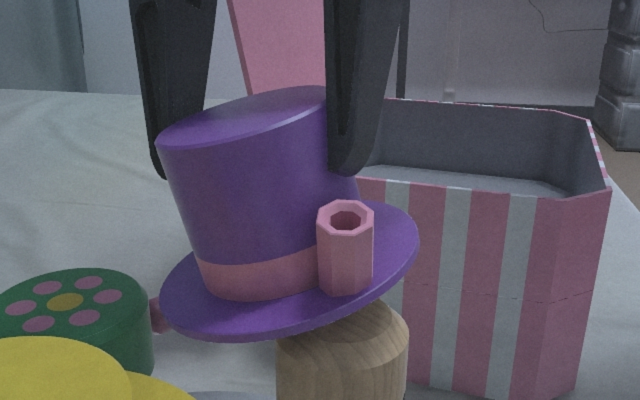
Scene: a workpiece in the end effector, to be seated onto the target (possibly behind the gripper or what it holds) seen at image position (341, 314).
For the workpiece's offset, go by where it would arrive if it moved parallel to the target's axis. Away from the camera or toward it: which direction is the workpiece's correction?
Toward the camera.
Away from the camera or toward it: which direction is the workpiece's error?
Away from the camera.
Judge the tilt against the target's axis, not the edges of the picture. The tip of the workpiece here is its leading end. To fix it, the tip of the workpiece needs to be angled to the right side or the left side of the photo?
It needs to be angled to the left side.
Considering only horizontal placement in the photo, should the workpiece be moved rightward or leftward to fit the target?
It should be moved rightward.
